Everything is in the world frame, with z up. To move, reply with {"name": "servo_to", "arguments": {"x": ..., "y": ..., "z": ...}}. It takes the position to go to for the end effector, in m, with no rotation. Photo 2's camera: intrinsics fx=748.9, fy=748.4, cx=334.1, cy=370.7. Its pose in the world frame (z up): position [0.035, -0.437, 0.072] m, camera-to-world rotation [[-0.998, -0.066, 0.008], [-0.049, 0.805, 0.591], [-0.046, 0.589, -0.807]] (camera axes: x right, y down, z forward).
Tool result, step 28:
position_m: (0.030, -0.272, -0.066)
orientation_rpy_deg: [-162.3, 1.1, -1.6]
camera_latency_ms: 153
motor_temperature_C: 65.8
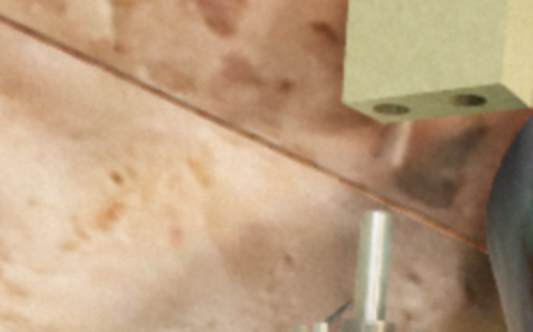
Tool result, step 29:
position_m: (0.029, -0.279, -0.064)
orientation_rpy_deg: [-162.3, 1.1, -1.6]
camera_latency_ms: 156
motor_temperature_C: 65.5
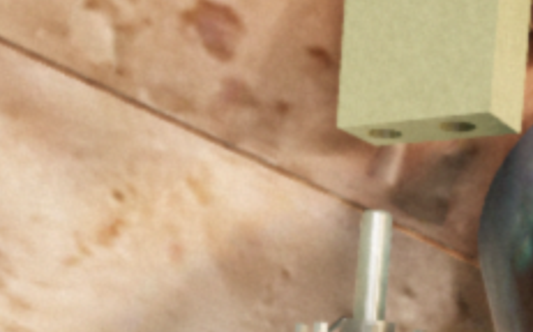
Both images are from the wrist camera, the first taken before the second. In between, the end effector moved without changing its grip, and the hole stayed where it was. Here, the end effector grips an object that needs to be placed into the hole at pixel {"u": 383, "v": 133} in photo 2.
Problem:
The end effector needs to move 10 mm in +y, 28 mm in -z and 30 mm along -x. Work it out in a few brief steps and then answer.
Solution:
Now at (0.029, -0.279, -0.064)
Move by (-0.030, 0.010, -0.028)
x: 0.029 - 0.030 = -0.001
y: -0.279 + 0.010 = -0.269
z: -0.064 - 0.028 = -0.092
So: {"name": "servo_to", "arguments": {"x": -0.001, "y": -0.269, "z": -0.092}}
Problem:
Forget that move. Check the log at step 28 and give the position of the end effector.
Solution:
(0.030, -0.272, -0.066)
